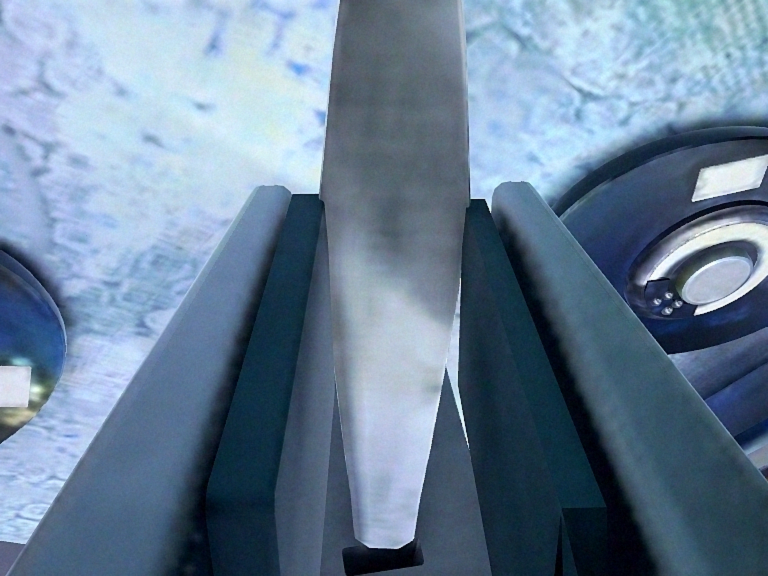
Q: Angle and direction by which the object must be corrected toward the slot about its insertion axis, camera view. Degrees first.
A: 12° counterclockwise
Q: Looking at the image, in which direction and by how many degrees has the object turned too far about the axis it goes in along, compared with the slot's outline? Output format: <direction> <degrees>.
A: clockwise 12
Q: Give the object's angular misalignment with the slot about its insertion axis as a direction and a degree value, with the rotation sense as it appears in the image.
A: clockwise 12 deg
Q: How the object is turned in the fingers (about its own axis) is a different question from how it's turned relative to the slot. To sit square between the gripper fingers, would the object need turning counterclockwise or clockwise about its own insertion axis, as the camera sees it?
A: Counterclockwise
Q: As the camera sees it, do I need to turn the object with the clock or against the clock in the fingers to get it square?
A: against
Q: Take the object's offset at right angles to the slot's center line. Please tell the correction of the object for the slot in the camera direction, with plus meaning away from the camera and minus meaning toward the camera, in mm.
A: +1.7 mm
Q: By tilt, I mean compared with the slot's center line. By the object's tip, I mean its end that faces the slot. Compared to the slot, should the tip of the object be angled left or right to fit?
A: Left.
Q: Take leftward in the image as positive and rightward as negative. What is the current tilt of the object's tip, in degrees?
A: -3°
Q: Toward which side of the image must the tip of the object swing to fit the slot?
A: Left
